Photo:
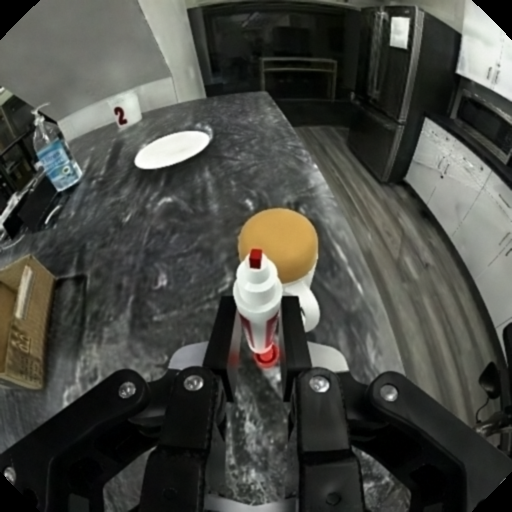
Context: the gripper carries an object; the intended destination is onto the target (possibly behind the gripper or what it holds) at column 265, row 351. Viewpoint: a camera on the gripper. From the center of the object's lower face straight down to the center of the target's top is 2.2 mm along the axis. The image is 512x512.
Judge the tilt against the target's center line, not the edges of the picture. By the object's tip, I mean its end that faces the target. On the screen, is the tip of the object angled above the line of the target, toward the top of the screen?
Yes
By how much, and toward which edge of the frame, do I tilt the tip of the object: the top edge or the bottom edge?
4° toward the bottom edge
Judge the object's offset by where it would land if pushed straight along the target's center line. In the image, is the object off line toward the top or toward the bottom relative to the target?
Toward the top
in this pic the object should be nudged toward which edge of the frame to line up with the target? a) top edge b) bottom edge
b
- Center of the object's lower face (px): x=260, y=342
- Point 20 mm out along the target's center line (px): x=265, y=344
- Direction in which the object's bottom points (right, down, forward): [0.03, 0.54, 0.84]
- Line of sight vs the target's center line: 13°
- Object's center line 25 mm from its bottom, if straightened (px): x=258, y=331
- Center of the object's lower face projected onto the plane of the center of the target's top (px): x=260, y=343
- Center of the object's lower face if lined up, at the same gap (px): x=265, y=350
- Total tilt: 5°
